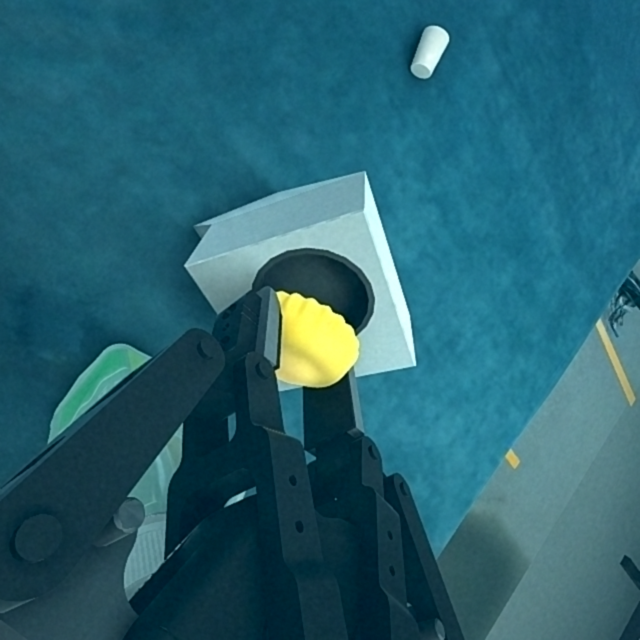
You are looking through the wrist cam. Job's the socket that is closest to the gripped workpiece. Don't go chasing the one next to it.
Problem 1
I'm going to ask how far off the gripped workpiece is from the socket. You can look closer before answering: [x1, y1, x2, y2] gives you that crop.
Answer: [180, 160, 420, 400]
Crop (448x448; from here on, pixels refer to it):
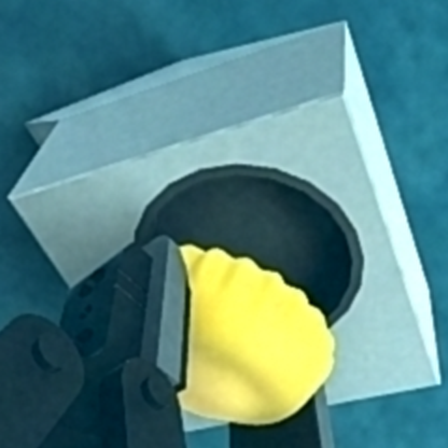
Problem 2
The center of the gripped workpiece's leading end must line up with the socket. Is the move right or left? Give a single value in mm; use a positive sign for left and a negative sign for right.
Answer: -1.0
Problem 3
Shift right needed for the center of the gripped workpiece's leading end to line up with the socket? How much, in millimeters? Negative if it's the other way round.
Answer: 1.0
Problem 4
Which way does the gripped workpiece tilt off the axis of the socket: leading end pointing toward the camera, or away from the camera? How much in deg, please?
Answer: 20° toward
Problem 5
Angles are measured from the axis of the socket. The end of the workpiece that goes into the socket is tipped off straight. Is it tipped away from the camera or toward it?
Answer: toward
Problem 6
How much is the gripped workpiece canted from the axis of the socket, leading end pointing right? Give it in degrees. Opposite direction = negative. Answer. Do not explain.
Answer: 13
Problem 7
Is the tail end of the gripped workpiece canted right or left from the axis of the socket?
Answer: Left
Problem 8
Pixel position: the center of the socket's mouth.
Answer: (247, 266)
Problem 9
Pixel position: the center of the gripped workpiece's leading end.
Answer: (234, 308)
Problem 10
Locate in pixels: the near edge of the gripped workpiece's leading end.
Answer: (235, 249)
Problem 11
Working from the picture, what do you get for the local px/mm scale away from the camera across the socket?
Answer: 3.4
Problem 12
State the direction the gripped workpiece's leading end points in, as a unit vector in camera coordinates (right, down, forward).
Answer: [0.35, -0.80, 0.49]
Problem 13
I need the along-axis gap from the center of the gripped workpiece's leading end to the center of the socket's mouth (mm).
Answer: 15.0
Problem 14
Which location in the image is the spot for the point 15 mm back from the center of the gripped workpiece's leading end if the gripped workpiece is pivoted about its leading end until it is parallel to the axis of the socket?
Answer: (225, 358)
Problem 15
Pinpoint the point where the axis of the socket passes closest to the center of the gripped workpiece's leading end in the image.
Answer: (239, 309)
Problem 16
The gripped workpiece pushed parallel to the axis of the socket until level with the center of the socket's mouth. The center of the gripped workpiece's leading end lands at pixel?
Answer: (242, 265)
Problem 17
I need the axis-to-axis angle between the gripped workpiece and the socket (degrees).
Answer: 24
